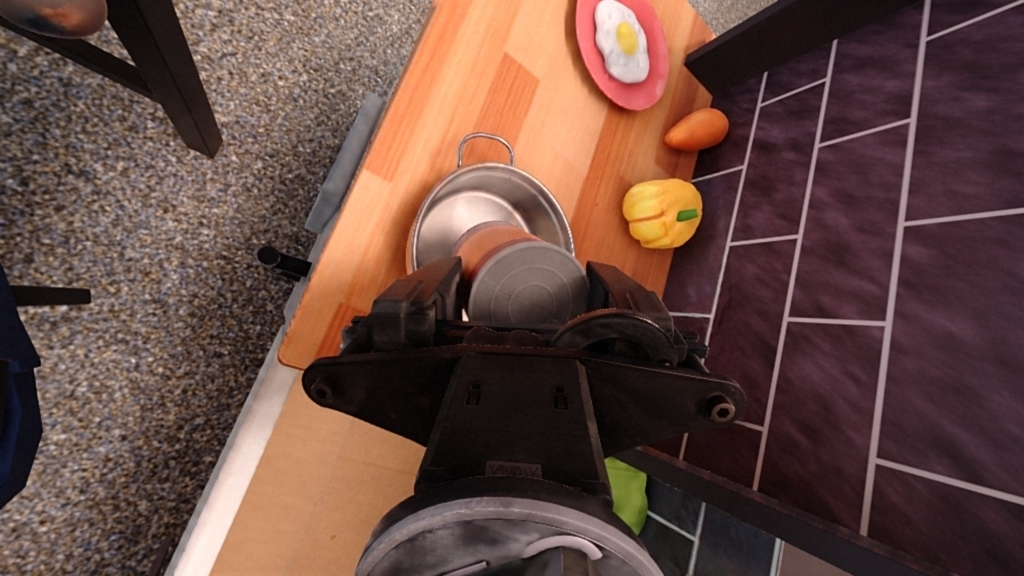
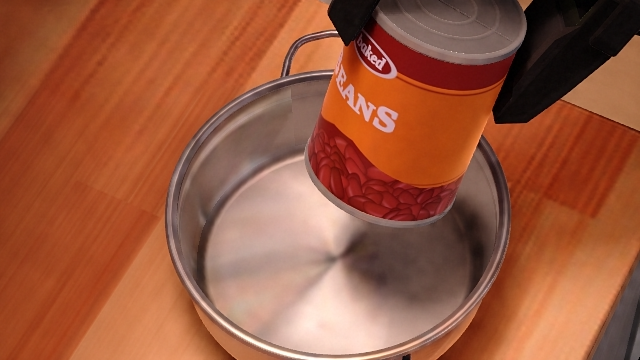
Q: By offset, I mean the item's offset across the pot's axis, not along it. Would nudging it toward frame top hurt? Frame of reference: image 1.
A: No

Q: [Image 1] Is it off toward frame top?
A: No

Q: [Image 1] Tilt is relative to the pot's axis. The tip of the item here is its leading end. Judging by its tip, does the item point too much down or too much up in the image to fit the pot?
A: up

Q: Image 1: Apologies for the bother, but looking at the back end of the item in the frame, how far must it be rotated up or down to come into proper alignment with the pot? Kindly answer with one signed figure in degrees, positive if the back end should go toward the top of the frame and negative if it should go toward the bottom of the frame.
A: +14°

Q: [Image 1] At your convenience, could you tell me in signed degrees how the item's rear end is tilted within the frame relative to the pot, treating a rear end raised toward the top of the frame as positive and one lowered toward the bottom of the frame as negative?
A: -14°

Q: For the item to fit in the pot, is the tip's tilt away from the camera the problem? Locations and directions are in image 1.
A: Yes

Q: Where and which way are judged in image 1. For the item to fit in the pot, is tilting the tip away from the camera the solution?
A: No

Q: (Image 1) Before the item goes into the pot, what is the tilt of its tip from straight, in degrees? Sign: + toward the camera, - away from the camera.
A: -18°

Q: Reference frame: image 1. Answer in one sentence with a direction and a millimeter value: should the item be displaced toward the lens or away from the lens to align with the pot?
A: It should be displaced 12 mm away from the lens.
